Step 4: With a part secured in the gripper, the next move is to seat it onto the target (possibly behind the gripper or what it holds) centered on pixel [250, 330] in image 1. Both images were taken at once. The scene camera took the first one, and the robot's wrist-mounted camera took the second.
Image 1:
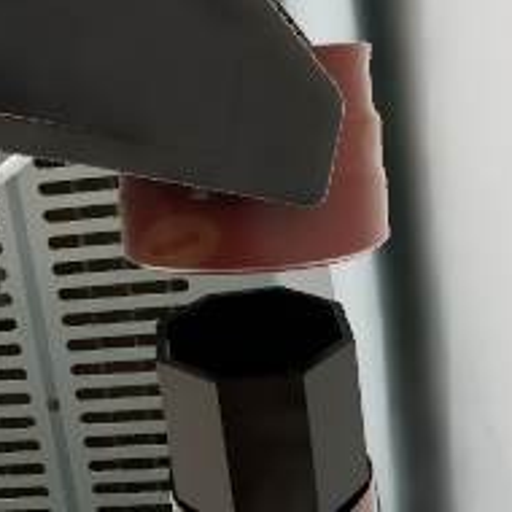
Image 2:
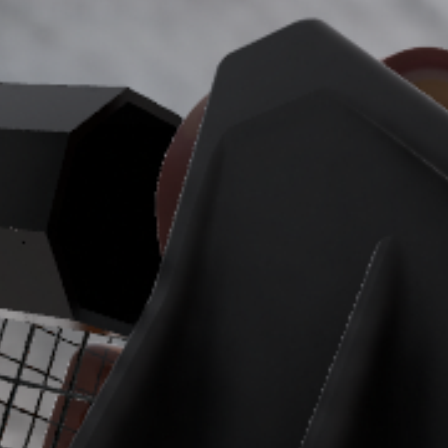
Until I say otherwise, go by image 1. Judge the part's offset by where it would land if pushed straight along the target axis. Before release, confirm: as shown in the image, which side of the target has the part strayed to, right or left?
Right
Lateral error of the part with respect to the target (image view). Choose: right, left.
Right
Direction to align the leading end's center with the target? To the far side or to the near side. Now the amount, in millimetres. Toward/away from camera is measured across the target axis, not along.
5.8 mm to the far side
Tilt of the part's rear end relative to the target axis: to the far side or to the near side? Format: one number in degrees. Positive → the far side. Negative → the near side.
16
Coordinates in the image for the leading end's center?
(254, 256)
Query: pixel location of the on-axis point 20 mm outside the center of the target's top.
(232, 187)
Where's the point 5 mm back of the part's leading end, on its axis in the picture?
(251, 215)
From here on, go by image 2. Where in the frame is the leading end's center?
(263, 223)
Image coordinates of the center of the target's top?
(130, 213)
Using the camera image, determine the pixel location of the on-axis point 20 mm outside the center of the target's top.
(289, 229)
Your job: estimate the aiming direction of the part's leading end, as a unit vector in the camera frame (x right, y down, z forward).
[-0.64, 0.12, 0.76]
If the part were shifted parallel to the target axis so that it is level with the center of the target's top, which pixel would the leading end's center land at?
(164, 214)
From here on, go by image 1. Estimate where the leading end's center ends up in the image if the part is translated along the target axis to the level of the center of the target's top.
(266, 351)
